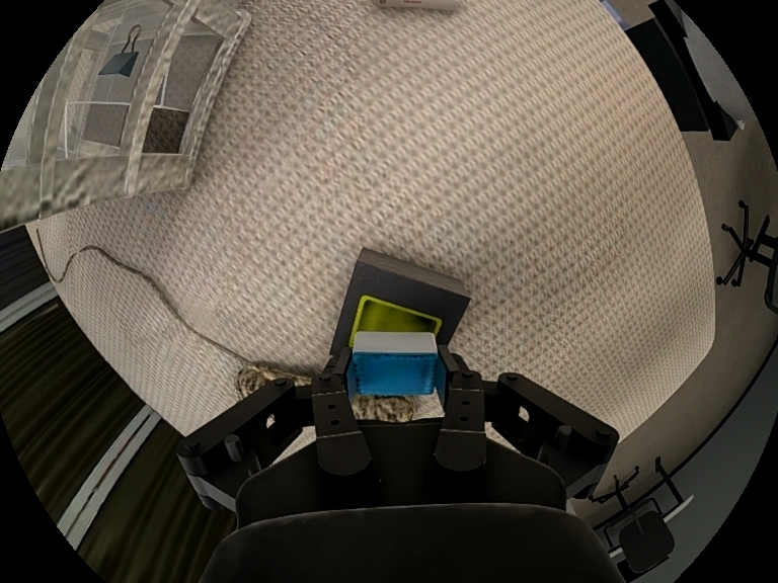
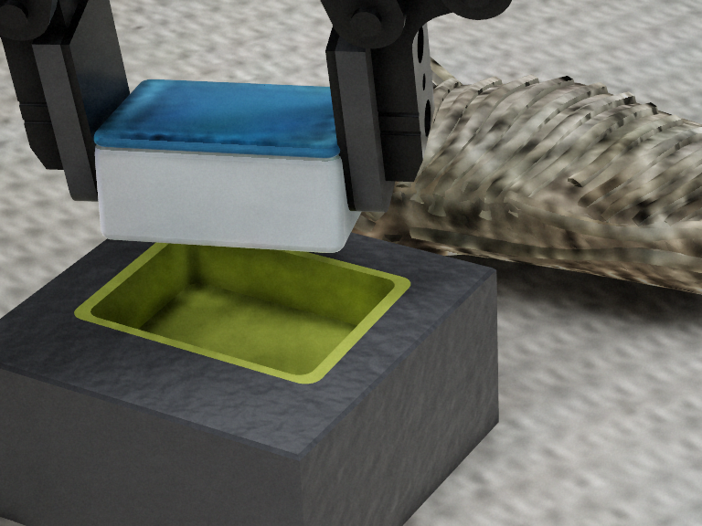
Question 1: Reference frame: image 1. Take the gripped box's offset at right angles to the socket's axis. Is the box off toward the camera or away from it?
away
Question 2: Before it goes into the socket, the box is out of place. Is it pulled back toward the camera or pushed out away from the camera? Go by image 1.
Pushed out
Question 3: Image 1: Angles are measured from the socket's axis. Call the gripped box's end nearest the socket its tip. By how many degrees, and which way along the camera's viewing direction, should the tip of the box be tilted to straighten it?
7.5° away from the camera
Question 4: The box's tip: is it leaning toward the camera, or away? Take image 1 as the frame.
toward
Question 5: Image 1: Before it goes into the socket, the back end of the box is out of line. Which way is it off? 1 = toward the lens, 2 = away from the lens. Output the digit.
2
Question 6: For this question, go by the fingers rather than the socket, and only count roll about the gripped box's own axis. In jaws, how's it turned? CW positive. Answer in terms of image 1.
+2.5°
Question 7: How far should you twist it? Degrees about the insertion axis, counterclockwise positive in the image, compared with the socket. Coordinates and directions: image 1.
-17.3
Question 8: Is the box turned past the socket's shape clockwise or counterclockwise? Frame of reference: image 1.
counterclockwise
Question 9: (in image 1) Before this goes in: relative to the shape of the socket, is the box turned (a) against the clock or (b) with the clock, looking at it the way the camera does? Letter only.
a
